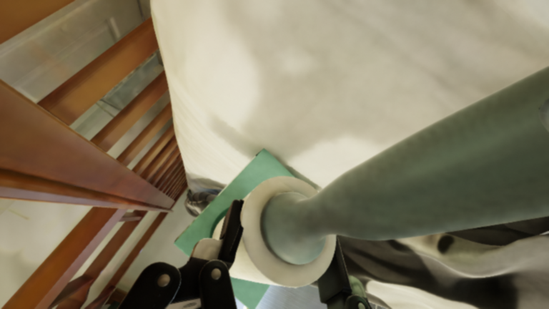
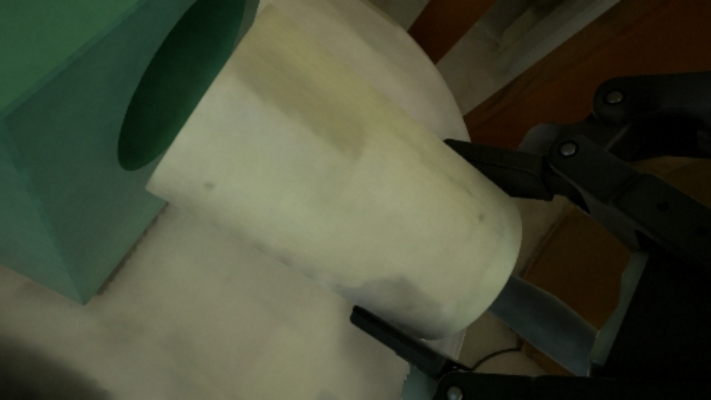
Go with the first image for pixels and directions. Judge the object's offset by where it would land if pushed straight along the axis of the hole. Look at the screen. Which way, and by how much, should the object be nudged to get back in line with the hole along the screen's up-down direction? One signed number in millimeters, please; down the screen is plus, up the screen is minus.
-5 mm
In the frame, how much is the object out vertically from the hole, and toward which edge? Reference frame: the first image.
5 mm, toward the bottom edge
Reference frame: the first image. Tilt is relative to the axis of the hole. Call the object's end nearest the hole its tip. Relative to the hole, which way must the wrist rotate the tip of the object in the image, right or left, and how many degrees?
Right, 3 degrees
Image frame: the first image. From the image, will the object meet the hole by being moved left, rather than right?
Yes
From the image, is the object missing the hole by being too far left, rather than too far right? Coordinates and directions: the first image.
No
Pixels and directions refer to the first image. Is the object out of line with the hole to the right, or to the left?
right
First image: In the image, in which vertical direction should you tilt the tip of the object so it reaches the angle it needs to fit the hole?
Up
